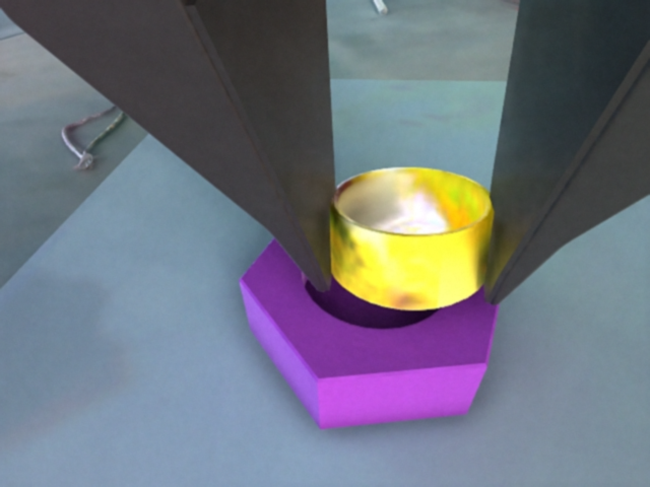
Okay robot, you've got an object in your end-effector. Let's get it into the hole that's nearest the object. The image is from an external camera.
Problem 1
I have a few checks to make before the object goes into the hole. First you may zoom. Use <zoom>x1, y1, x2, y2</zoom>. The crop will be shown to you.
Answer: <zoom>230, 60, 590, 420</zoom>
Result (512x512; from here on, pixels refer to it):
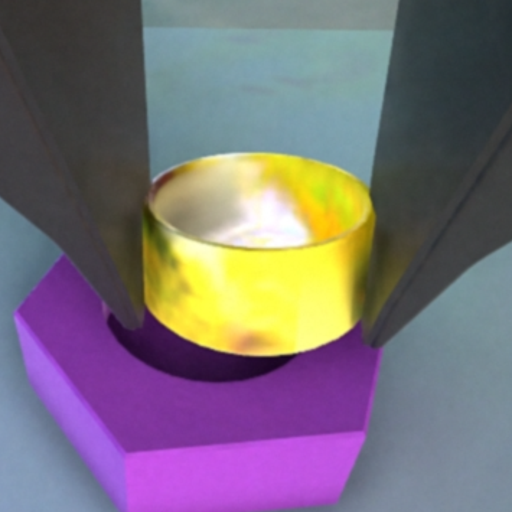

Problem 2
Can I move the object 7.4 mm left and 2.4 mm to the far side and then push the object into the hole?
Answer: Not yet. Tilt the object's back end 4° right and 10° to the near side, pivoting on its bottom. Then make that move, and guide it straight in.
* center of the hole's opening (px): (208, 295)
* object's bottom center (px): (250, 286)
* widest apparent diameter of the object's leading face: 226 px
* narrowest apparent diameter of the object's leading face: 125 px
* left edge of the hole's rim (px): (104, 282)
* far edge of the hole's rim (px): (218, 229)
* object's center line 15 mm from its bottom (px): (255, 210)
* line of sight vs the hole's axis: 45°
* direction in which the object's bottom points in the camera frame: [0.05, 0.85, 0.53]
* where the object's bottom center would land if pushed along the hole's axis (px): (247, 309)
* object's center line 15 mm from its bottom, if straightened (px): (260, 219)
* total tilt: 10°
